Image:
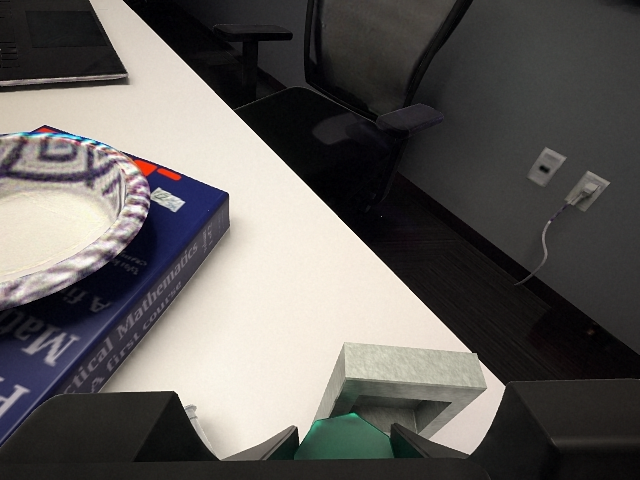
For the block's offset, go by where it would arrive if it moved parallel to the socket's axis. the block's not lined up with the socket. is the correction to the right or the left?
to the right

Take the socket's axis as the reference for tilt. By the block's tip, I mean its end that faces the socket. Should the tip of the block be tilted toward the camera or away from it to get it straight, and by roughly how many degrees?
Away from the camera, 6°

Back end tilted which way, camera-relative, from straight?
Away from the camera.

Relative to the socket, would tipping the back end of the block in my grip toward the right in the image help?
No
